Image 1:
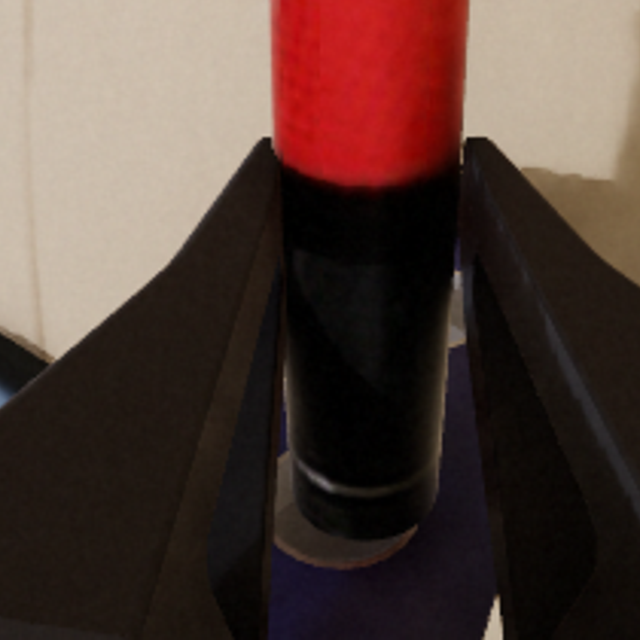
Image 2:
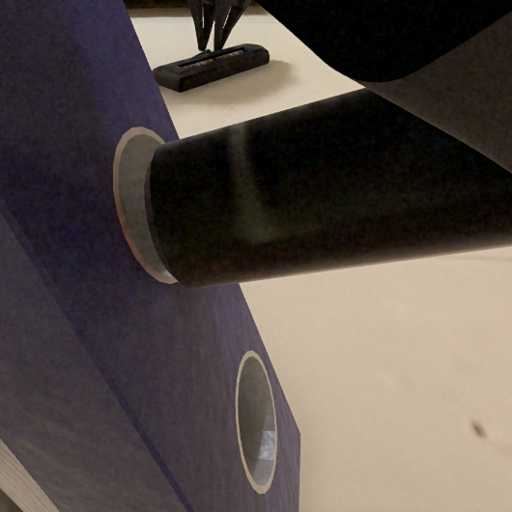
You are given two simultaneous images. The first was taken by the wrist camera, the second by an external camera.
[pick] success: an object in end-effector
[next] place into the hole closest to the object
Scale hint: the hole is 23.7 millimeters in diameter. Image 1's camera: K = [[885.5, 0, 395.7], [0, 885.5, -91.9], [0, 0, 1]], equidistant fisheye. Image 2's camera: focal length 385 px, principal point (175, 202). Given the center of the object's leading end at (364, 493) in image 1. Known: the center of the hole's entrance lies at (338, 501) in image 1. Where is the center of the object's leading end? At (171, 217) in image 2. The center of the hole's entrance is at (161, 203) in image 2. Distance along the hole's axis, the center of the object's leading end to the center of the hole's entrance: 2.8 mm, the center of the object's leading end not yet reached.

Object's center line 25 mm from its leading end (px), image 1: (364, 384)
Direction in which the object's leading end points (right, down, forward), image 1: [-0.02, 0.98, 0.22]
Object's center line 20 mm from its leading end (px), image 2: (304, 189)
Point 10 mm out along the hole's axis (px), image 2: (216, 189)
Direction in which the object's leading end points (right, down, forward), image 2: [-0.92, 0.20, 0.34]
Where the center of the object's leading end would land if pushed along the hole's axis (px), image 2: (156, 220)
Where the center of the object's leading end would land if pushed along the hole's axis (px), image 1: (362, 502)
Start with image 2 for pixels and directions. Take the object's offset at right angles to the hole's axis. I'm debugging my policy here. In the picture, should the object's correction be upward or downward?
Upward
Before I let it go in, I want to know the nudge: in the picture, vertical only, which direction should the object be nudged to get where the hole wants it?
Up
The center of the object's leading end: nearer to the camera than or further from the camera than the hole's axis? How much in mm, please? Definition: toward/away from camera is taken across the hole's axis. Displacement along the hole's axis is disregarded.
Nearer, 3.0 mm
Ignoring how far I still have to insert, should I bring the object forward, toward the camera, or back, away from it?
I should bring it back.
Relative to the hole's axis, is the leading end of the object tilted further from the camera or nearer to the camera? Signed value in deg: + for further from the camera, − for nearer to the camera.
-6
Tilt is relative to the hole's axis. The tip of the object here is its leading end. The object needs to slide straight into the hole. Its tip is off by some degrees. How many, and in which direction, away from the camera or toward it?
6 degrees, toward the camera.
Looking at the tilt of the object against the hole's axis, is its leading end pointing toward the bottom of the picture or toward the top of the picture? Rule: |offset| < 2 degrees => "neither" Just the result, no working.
neither
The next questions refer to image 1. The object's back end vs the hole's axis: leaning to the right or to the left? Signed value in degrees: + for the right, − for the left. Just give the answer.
-4
